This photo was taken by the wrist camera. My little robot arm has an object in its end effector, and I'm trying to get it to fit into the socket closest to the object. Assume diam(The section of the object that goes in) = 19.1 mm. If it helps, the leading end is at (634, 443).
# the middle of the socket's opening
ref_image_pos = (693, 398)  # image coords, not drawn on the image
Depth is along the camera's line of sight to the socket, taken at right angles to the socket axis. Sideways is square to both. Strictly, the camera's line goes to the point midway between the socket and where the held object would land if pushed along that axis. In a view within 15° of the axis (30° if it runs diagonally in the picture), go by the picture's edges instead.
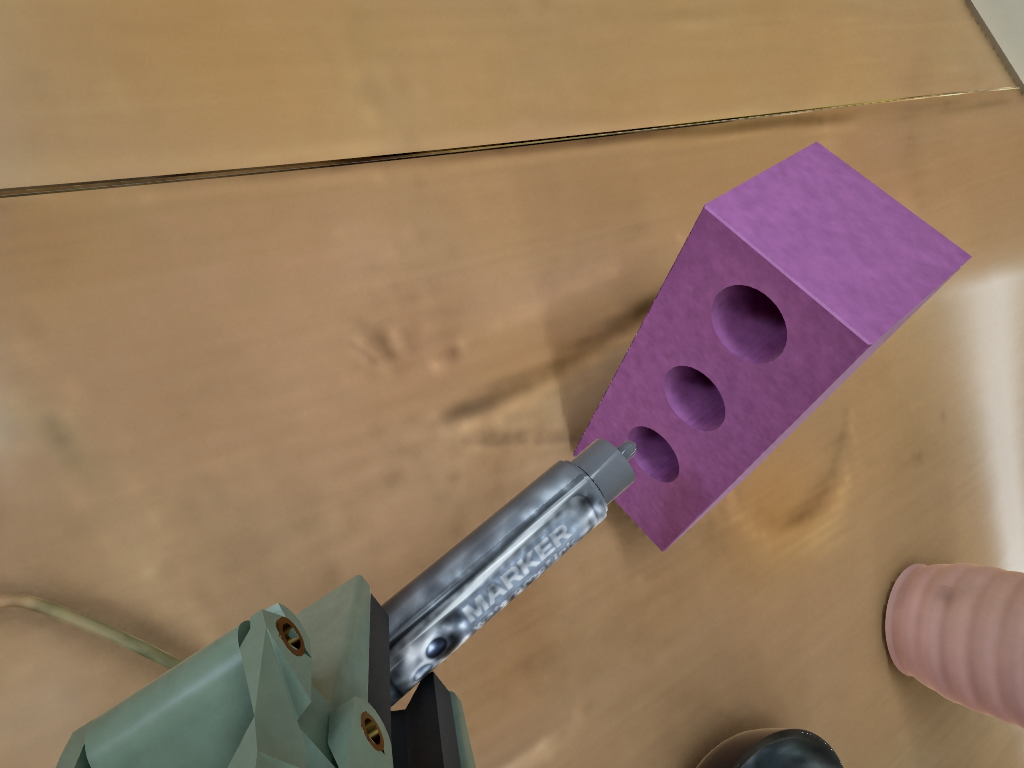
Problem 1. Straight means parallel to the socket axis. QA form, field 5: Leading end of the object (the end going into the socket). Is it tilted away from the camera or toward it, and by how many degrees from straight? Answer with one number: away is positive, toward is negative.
-12°
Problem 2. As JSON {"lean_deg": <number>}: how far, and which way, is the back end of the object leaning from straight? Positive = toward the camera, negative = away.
{"lean_deg": -12}
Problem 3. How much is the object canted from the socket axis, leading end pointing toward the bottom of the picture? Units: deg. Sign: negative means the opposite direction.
-3
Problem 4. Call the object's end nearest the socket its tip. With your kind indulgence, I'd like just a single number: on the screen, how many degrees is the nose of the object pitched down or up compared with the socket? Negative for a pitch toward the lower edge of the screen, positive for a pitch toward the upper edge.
+3°
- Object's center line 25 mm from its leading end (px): (565, 502)
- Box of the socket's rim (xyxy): [664, 365, 725, 431]
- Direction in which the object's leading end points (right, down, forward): [0.76, -0.58, 0.29]
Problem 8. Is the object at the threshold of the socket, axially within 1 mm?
No
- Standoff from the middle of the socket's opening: 25.4 mm
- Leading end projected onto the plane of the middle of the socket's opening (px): (693, 398)
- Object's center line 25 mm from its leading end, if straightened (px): (568, 494)
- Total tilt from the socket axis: 12 degrees
